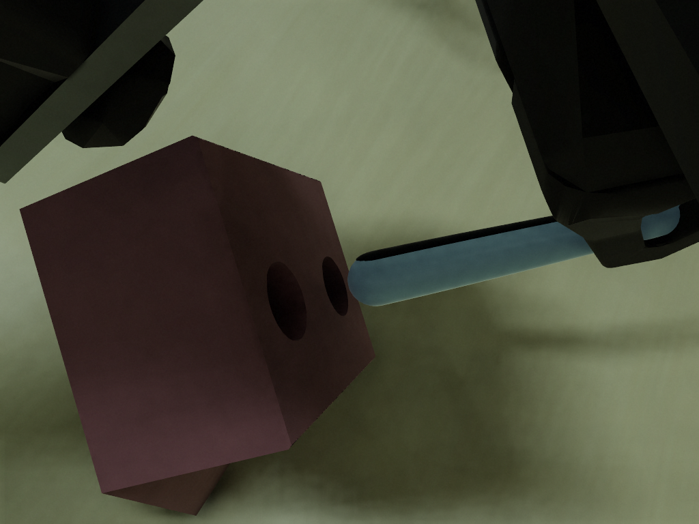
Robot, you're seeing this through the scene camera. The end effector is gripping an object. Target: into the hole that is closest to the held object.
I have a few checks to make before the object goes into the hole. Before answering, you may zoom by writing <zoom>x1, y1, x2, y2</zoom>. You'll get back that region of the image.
<zoom>260, 90, 590, 420</zoom>
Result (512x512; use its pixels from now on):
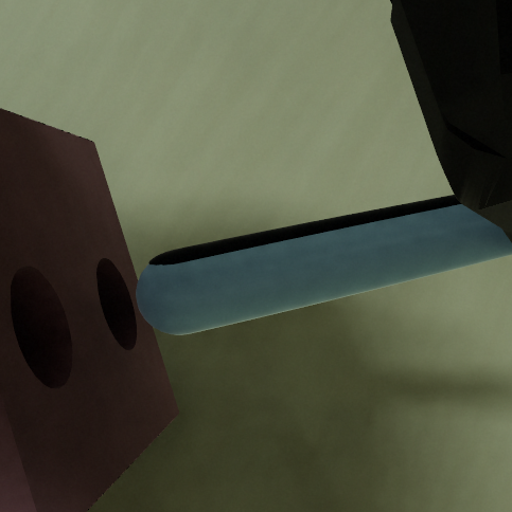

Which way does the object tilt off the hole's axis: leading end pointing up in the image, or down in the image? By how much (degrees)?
up, 6°

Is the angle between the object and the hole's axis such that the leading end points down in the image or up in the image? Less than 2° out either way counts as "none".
up

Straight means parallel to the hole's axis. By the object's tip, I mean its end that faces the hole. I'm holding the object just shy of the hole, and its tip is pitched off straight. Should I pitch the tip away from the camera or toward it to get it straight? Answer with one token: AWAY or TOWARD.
AWAY

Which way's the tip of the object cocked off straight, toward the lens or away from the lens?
Toward

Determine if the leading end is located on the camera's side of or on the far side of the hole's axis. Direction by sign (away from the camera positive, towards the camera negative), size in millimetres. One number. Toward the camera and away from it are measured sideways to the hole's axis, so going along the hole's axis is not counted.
-8.3

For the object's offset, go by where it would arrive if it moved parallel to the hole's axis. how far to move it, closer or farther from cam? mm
farther, 8.3 mm

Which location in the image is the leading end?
[137, 301]

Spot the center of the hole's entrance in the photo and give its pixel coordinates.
[117, 303]

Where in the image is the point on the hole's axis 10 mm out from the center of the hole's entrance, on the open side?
[173, 286]

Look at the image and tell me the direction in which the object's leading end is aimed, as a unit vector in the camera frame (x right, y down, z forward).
[-0.97, 0.20, 0.16]

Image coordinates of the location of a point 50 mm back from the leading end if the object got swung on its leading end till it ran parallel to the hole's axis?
[465, 199]

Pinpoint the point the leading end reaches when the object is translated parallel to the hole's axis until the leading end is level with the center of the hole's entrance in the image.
[104, 312]

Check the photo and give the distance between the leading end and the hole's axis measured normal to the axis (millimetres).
8.3 mm
